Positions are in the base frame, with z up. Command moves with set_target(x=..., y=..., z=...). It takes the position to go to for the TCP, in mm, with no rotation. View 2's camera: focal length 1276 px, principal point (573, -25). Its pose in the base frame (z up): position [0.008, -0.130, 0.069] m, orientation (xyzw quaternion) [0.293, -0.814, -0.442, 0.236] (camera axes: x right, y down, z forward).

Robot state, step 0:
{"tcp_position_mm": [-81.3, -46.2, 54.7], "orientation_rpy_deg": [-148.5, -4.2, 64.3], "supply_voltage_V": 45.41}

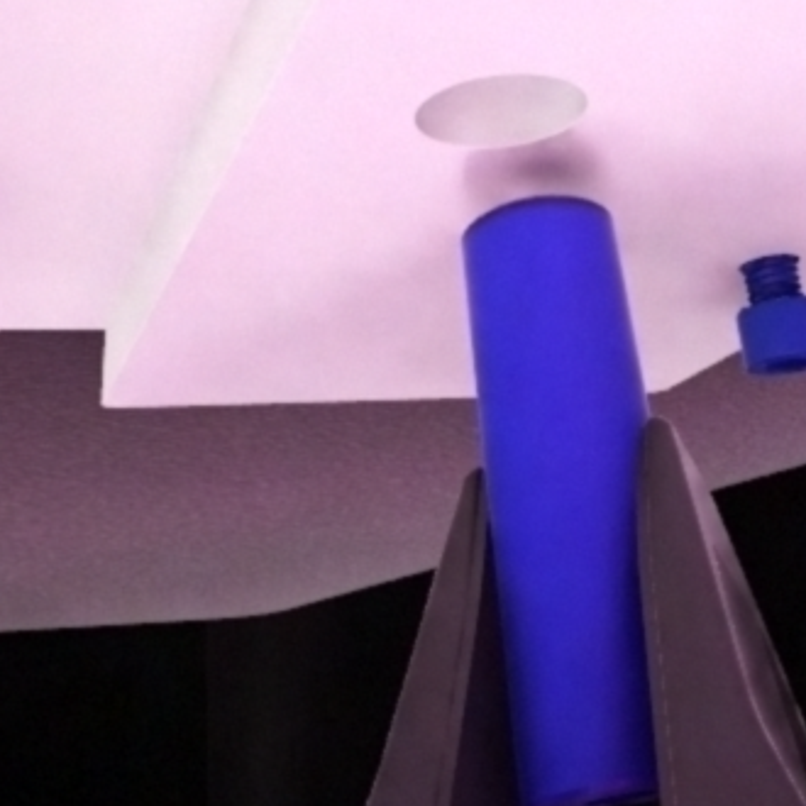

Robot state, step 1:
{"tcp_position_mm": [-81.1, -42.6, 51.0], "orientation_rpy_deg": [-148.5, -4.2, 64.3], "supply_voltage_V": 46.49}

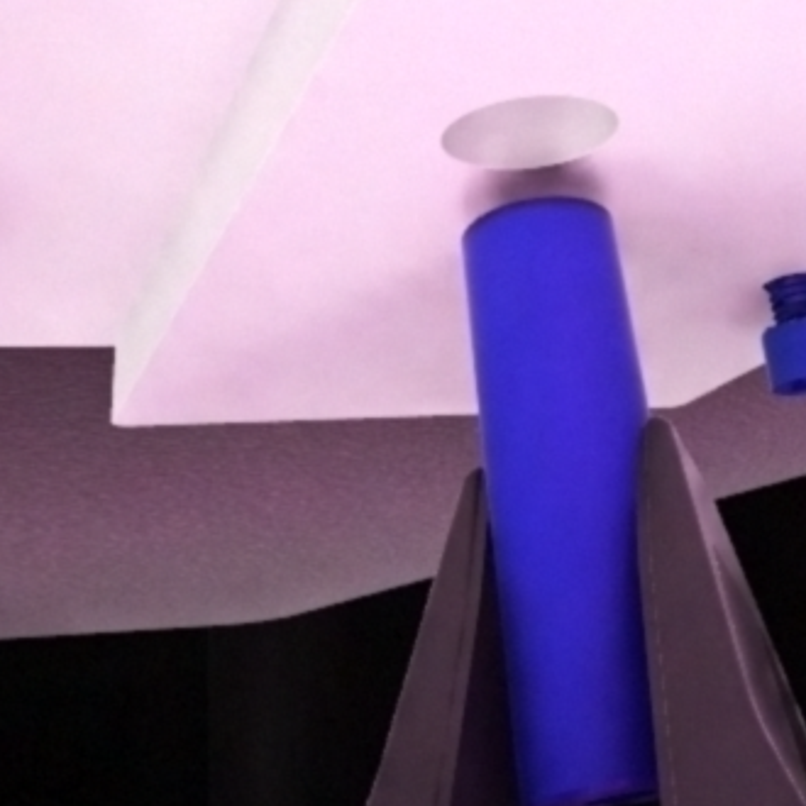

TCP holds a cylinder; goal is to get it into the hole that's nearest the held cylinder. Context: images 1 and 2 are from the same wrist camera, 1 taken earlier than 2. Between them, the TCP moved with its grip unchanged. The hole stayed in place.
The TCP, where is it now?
[-81.1, -42.6, 51.0]

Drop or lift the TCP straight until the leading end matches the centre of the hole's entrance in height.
set_target(x=-81.1, y=-42.6, z=44.7)

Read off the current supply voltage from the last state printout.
46.49 V

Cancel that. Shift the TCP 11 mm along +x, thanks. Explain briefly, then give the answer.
Now at [-81.1, -42.6, 51.0]
Move by [11.0, 0.0, 0.0]
x: -81.1 + 11.0 = -70.1
y: -42.6 + 0.0 = -42.6
z: 51.0 + 0.0 = 51.0
=> set_target(x=-70.1, y=-42.6, z=51.0)
